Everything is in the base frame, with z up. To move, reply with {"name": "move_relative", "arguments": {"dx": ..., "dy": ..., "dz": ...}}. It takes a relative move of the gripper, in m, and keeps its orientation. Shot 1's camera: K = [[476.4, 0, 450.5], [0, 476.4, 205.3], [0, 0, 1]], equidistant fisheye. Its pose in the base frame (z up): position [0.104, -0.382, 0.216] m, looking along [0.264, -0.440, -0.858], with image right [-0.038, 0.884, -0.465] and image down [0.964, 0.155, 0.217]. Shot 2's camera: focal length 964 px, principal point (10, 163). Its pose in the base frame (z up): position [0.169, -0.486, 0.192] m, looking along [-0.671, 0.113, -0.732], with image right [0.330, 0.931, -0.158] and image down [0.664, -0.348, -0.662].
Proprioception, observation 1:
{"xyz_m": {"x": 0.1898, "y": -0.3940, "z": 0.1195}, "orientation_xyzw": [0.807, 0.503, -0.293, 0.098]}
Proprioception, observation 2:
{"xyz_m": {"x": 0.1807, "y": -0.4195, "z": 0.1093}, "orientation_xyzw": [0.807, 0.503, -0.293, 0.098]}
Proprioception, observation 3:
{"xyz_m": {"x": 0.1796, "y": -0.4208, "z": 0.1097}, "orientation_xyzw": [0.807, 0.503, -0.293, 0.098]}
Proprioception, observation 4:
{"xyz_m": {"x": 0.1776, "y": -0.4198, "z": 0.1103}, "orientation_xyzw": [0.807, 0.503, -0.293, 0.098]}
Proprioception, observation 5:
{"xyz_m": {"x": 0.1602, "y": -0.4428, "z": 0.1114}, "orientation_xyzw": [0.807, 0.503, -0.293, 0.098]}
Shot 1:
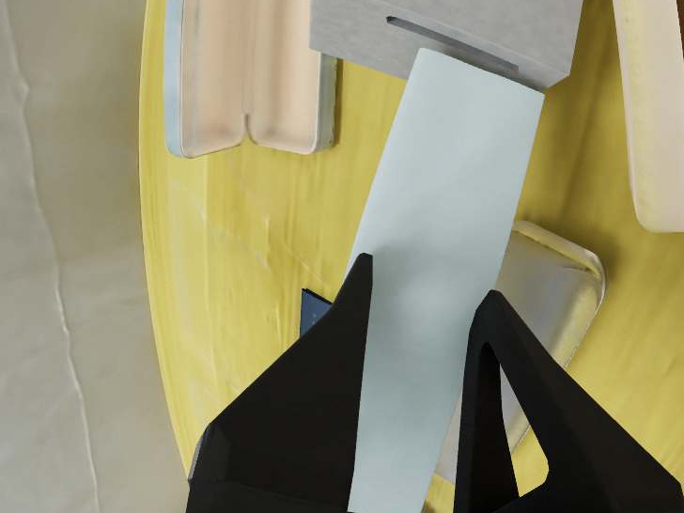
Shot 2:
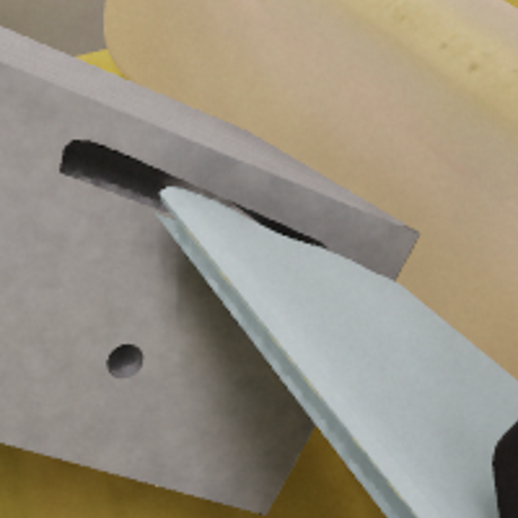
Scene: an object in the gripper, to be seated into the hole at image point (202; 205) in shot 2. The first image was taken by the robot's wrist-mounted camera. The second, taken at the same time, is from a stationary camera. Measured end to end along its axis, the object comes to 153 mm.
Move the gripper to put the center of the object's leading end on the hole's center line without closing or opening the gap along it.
{"name": "move_relative", "arguments": {"dx": -0.0034, "dy": -0.0085, "dz": 0.0066}}
